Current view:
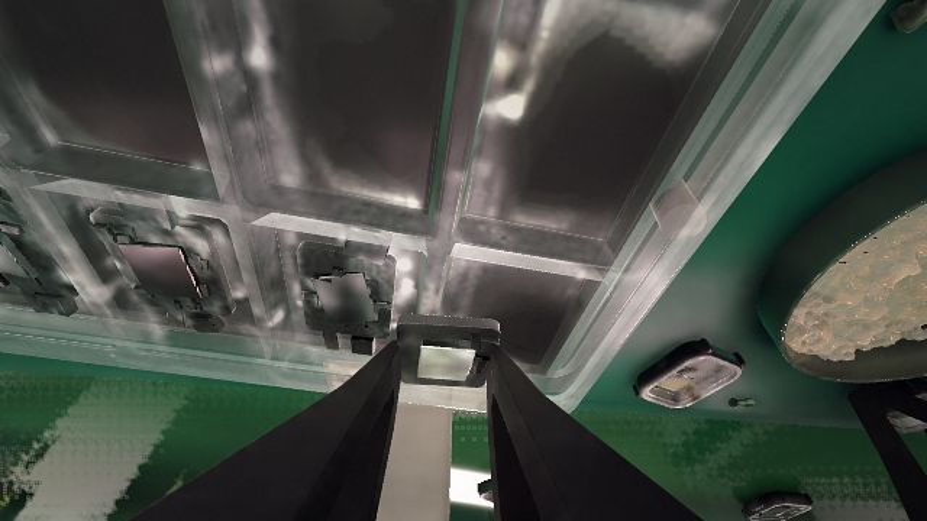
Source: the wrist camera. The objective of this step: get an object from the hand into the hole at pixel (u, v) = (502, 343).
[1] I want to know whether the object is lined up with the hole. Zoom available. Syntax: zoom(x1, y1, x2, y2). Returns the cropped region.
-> zoom(160, 21, 660, 521)
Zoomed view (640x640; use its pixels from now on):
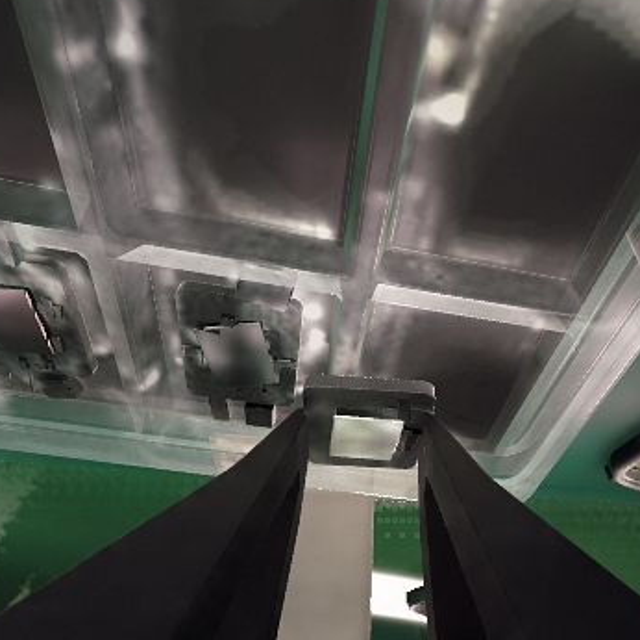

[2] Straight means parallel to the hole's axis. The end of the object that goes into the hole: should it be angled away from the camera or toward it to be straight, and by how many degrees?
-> Away from the camera, 7.2°

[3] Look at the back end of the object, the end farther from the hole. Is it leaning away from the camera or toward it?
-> Away

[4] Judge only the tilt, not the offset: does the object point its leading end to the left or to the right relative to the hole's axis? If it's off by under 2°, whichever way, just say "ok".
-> ok

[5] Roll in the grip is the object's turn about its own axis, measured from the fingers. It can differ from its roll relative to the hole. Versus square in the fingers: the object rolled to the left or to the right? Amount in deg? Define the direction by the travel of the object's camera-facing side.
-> 1.1° right

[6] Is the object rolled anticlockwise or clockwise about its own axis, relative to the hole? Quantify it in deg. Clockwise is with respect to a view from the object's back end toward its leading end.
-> 5.9° anticlockwise

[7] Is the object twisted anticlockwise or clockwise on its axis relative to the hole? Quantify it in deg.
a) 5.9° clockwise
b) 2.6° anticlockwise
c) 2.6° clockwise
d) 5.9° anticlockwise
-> d
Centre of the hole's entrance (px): (438, 412)
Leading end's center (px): (365, 421)
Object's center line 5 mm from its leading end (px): (364, 440)
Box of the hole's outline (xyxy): [335, 302, 577, 486]
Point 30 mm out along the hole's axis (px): (448, 531)
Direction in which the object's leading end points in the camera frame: [0.02, -0.72, 0.69]
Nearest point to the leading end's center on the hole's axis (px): (439, 425)
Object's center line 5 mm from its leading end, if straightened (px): (364, 438)
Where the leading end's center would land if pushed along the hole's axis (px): (366, 408)
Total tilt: 7.2°
